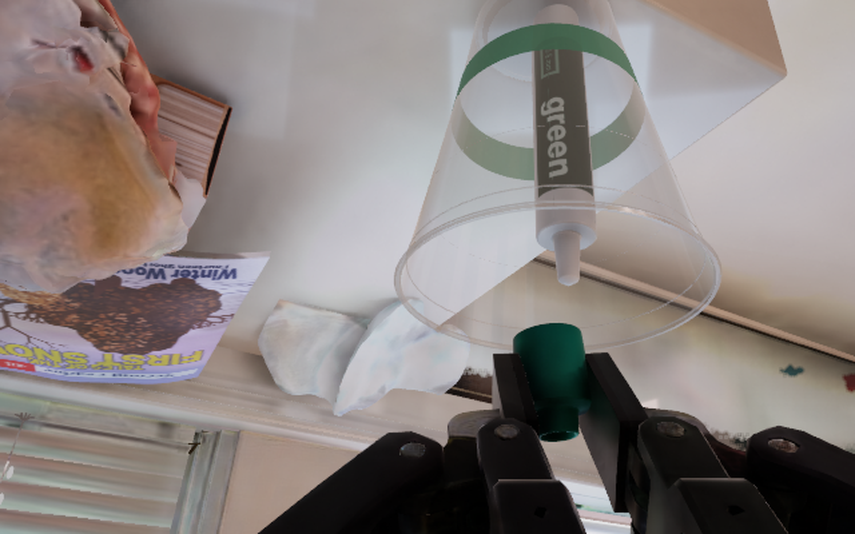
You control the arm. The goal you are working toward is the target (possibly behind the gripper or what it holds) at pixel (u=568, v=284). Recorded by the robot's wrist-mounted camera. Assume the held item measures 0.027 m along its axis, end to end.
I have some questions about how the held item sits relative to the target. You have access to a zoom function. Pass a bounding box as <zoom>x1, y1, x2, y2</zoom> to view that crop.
<zoom>400, 180, 670, 450</zoom>
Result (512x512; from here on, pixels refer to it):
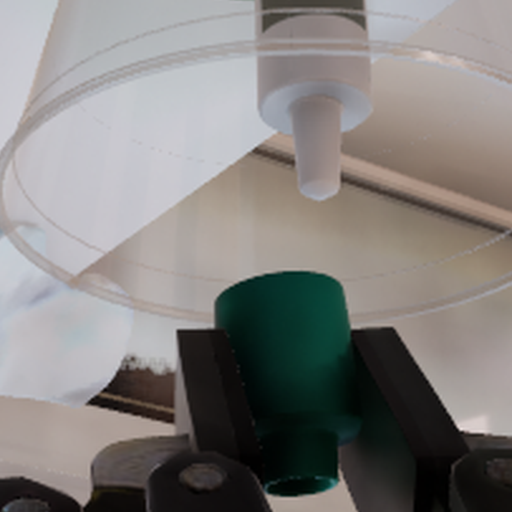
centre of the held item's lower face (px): (277, 295)
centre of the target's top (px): (319, 197)
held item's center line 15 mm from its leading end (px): (288, 396)
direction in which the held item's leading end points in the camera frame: [0.00, -0.86, 0.52]
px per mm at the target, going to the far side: 3.1
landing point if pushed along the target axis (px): (274, 184)
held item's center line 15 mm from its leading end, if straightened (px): (280, 397)
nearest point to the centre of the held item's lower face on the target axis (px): (324, 307)

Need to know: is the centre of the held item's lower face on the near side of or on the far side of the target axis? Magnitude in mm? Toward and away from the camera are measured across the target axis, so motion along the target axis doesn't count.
4.7 mm to the near side

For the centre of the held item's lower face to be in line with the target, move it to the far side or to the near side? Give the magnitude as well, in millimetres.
4.7 mm to the far side

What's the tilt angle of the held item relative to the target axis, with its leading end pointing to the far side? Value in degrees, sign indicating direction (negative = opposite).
1

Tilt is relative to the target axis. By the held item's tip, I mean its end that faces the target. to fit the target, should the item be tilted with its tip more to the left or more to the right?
right

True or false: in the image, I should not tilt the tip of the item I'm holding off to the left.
True
